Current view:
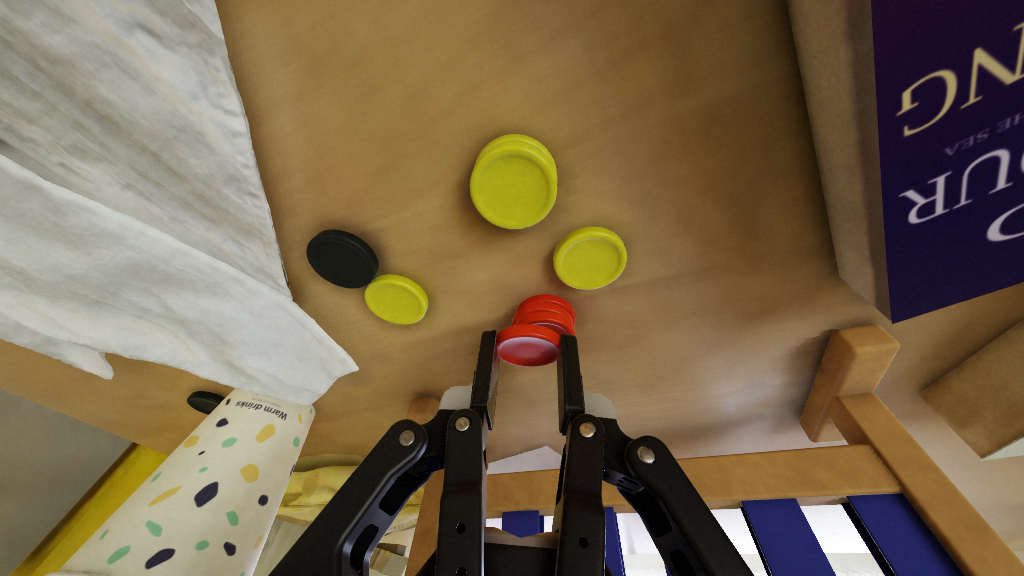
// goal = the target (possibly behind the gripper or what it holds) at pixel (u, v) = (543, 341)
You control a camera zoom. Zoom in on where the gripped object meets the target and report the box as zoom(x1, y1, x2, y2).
zoom(460, 240, 660, 440)
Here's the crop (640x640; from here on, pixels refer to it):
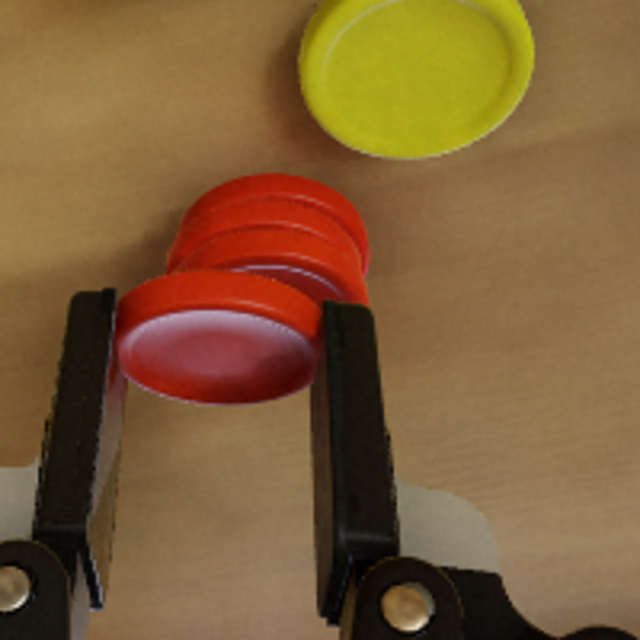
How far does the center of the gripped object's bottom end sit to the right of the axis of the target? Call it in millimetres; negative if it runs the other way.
-7
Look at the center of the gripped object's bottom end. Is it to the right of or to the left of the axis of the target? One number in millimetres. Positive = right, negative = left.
-7
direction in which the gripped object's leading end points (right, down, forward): [0.07, -0.78, 0.62]
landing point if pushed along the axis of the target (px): [219, 290]
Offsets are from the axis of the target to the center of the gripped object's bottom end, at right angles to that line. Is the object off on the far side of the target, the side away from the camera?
No
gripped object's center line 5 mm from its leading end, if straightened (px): [217, 352]
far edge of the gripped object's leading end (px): [220, 374]
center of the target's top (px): [267, 324]
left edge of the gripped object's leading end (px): [110, 321]
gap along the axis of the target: 7 mm
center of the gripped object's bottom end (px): [218, 325]
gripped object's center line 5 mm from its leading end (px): [217, 355]
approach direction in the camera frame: [0.06, -0.66, 0.75]
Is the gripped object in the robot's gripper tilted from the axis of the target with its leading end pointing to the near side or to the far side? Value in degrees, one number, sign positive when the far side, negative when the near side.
-10
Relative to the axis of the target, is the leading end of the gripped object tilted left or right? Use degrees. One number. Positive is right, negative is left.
1
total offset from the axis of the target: 11 mm
